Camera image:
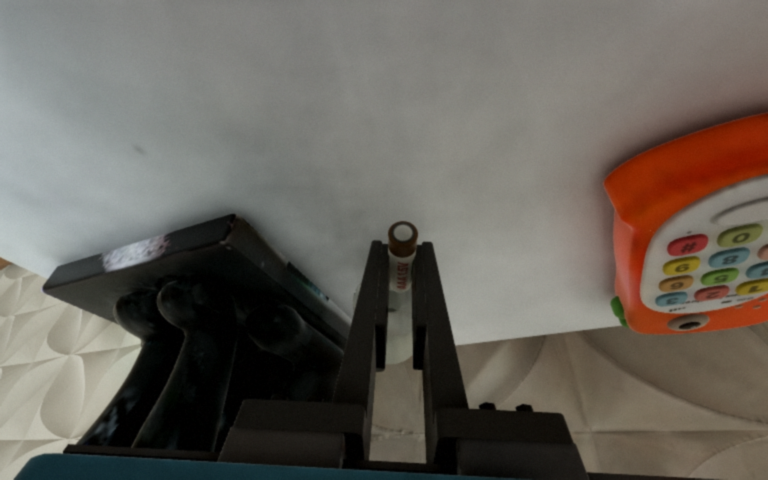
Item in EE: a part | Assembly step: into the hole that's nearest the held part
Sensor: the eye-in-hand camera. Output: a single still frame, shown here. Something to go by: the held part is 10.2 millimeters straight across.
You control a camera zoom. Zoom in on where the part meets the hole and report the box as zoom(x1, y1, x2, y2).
zoom(320, 200, 460, 340)
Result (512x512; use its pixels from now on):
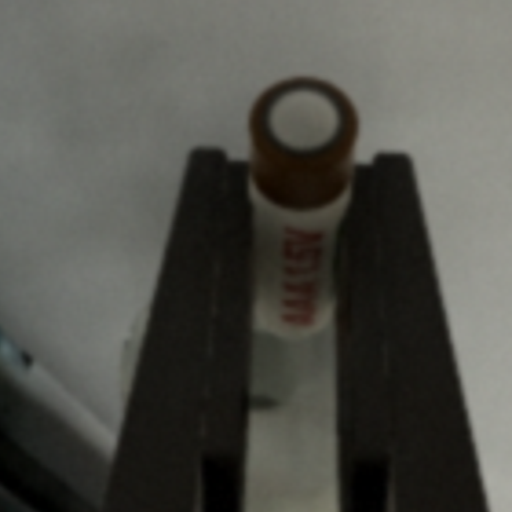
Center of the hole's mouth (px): [257, 369]
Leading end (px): [293, 299]
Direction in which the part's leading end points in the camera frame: [0.02, 0.49, 0.87]

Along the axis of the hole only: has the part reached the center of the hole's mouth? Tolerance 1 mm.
No
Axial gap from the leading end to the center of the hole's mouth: 11.6 mm
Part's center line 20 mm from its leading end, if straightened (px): [301, 204]
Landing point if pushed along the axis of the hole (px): [289, 346]

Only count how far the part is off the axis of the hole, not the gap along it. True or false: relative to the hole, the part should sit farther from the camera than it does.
False

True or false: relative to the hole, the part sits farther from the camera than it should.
True

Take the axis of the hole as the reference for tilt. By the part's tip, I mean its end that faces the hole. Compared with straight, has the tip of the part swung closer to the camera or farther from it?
farther

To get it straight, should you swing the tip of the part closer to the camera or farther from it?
closer
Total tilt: 9°
